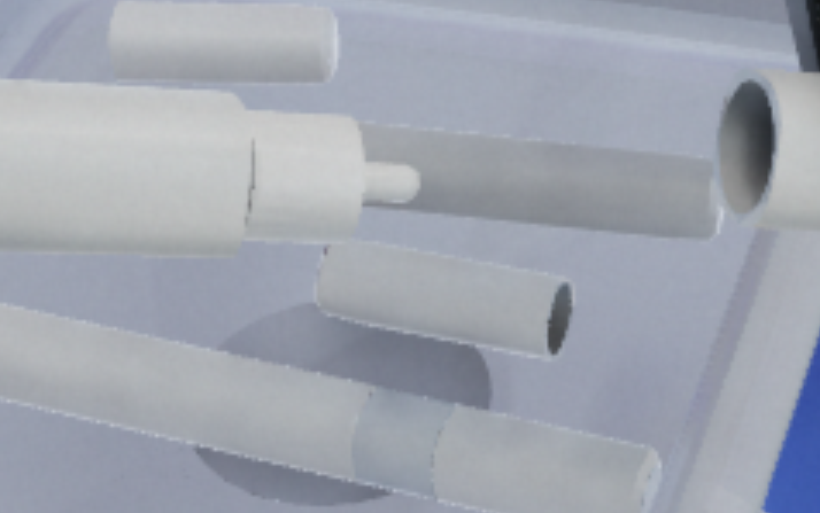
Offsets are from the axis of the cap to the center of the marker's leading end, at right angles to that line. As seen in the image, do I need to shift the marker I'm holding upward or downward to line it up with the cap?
upward

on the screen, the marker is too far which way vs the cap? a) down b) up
a

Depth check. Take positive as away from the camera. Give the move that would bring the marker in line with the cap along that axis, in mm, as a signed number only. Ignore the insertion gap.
-7
